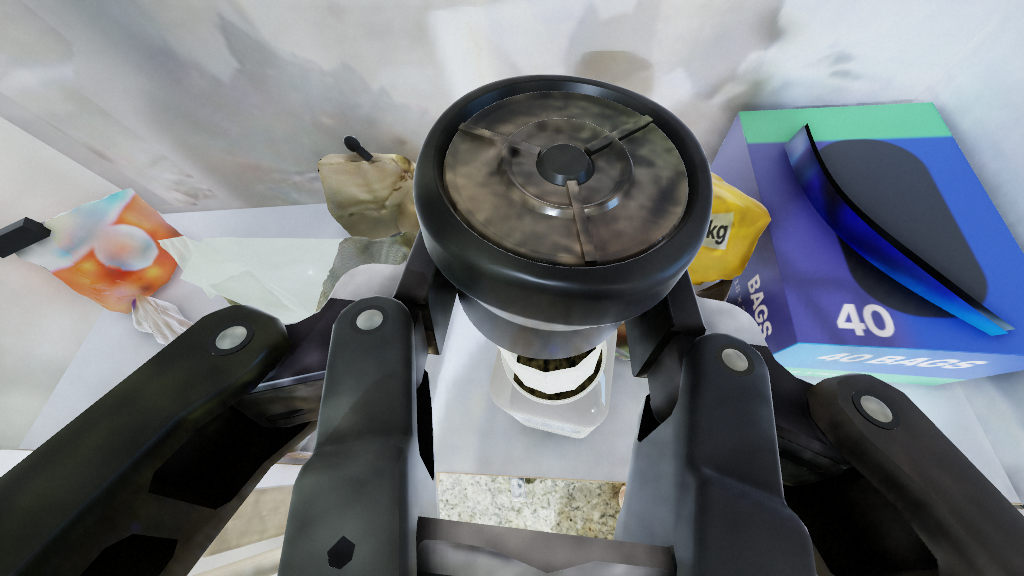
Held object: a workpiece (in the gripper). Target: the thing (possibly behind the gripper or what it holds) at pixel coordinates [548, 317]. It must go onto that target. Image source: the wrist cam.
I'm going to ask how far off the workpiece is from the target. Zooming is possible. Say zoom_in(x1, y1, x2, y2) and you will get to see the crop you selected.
zoom_in(310, 100, 690, 480)
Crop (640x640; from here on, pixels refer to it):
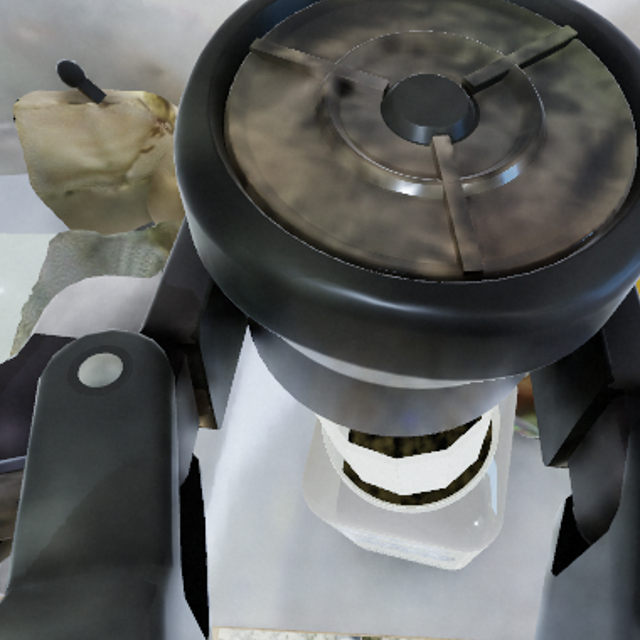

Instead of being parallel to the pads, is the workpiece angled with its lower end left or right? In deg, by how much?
right, 1°

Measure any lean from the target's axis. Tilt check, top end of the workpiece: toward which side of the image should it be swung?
Left

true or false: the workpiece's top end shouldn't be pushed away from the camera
true

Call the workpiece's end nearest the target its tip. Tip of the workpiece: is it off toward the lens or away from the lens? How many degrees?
Toward the lens, 2°

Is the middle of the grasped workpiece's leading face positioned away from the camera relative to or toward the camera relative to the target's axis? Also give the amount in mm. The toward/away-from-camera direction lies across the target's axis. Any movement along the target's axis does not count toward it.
0 mm

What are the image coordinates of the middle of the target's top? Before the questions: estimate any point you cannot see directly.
(402, 366)

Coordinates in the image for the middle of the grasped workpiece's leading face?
(393, 295)

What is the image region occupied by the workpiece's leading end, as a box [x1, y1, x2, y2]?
[246, 183, 540, 438]

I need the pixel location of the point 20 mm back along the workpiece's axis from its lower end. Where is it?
(409, 215)

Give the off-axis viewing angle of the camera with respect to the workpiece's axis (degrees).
32°

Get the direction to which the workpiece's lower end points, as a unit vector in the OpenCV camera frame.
[-0.02, 0.48, 0.88]

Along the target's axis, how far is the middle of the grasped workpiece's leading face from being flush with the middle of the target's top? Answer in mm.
33 mm

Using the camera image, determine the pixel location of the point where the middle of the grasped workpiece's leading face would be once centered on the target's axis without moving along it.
(394, 292)

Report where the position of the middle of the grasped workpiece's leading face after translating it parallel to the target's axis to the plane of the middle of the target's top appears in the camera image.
(401, 368)

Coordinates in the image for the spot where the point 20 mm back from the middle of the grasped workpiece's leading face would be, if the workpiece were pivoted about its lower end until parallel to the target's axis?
(385, 221)
